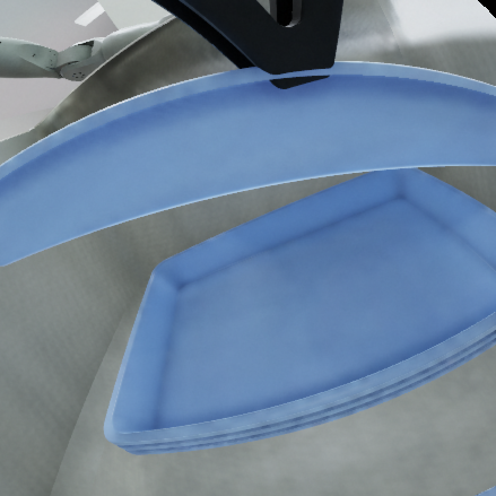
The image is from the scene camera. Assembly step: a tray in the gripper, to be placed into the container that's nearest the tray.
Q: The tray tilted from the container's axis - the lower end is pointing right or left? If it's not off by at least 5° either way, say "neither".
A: Left
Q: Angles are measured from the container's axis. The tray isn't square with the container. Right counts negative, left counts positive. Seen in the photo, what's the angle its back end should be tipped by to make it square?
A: 13°
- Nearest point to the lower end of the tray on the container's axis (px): [269, 170]
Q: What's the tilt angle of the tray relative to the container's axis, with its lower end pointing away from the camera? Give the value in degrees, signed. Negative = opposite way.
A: -10
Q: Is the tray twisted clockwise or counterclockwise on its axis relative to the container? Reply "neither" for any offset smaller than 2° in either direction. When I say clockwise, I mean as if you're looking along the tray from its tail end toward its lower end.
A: Counterclockwise
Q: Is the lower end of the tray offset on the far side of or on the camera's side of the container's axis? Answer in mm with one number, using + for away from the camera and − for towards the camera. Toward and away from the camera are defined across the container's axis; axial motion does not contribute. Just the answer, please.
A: 8
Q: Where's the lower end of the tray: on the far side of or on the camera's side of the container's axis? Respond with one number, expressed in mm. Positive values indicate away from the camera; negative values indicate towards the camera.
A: 8
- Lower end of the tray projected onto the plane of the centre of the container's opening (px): [304, 253]
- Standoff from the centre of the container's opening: 66 mm
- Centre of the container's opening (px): [305, 260]
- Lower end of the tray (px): [268, 166]
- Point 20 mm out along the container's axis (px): [296, 236]
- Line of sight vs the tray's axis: 86°
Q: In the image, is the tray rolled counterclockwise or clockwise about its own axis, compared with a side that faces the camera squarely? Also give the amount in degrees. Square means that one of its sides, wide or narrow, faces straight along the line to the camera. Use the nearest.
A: 10° counterclockwise
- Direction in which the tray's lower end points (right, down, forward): [0.25, 0.86, 0.44]
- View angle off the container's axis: 55°
